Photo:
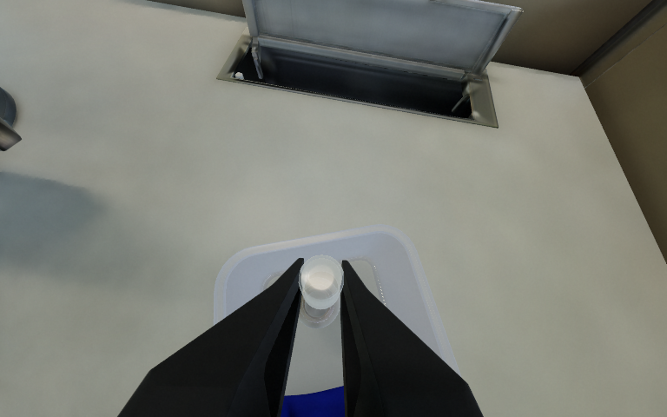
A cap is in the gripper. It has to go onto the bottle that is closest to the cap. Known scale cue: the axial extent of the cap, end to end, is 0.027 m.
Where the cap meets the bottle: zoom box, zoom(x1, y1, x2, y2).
zoom(260, 240, 360, 340)
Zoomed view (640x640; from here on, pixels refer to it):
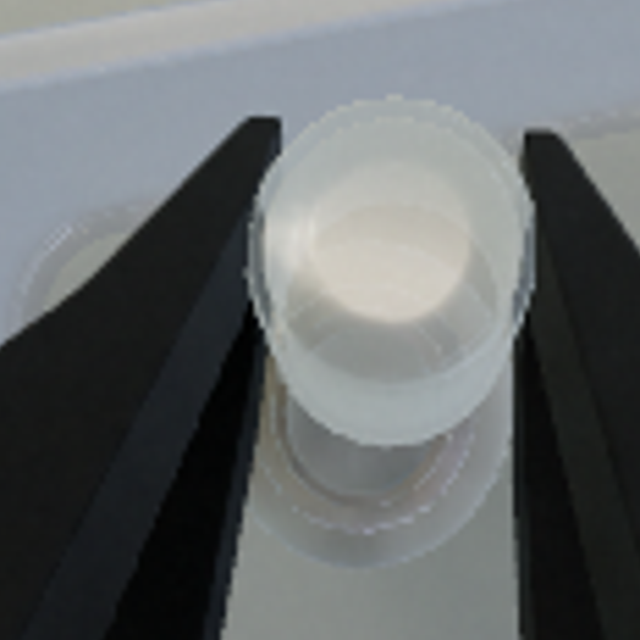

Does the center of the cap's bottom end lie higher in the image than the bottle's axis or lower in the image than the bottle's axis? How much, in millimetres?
higher, 8 mm

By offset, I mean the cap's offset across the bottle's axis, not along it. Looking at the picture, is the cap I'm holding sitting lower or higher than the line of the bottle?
higher

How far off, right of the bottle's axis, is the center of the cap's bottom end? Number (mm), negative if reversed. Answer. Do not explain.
2

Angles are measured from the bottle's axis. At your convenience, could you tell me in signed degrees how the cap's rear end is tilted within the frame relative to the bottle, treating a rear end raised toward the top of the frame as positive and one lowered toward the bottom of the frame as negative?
+9°

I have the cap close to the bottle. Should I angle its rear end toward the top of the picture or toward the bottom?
Bottom
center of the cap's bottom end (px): [392, 312]
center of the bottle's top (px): [362, 409]
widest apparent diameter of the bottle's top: 171 px
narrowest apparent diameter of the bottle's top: 152 px
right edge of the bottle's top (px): [439, 409]
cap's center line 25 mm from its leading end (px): [393, 240]
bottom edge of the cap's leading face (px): [389, 447]
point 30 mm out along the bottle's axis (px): [357, 423]
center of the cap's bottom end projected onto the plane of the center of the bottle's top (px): [391, 313]
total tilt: 9°
